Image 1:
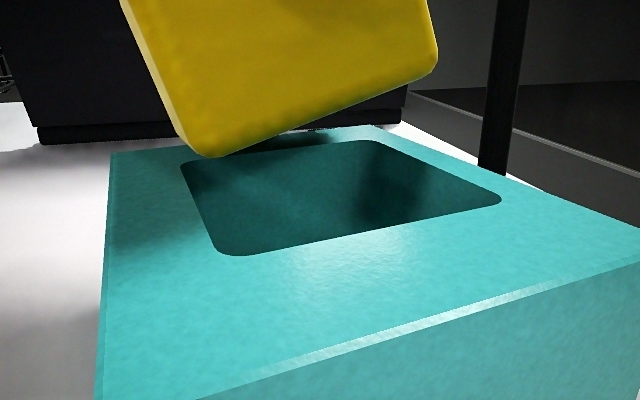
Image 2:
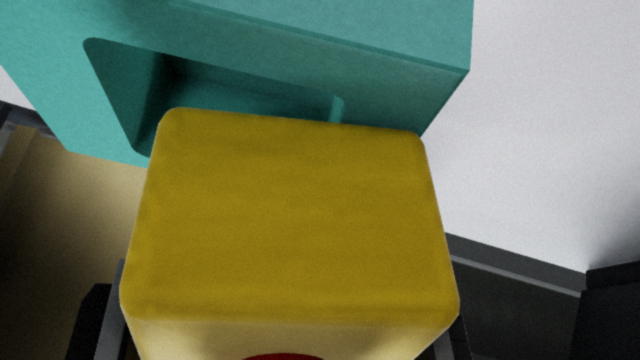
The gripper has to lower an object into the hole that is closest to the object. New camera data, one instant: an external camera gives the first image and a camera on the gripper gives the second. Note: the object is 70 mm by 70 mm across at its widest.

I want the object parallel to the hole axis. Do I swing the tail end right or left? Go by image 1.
right
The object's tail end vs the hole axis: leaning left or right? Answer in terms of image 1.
left
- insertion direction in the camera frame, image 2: [0.17, -0.90, 0.41]
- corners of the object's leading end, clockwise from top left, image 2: (170, 101), (417, 127), (358, 245), (182, 234)
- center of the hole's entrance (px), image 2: (221, 131)
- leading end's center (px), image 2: (284, 188)
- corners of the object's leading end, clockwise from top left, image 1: (188, 145), (343, 86), (440, 72), (209, 164)
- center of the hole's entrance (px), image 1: (321, 178)
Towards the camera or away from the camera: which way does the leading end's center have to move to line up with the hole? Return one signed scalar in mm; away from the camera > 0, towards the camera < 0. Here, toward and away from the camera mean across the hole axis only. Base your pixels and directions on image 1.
-22.5
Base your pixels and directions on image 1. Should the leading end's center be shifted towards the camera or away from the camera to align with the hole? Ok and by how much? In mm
22.5 mm towards
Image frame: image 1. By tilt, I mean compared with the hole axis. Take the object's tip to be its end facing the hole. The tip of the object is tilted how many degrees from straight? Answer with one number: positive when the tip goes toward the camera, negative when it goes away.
+4°
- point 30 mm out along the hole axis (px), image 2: (195, 218)
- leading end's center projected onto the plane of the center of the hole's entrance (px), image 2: (292, 149)
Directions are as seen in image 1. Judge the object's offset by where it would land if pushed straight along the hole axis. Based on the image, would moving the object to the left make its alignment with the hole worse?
Yes
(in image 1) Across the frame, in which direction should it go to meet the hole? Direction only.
right
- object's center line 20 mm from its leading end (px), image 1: (272, 51)
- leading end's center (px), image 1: (294, 114)
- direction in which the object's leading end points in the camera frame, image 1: [0.32, 0.90, 0.30]
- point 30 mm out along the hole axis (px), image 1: (319, 68)
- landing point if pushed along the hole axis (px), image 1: (296, 157)
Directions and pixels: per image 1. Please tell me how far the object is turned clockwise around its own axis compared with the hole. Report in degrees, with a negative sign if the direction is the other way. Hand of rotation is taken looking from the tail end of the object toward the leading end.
+1
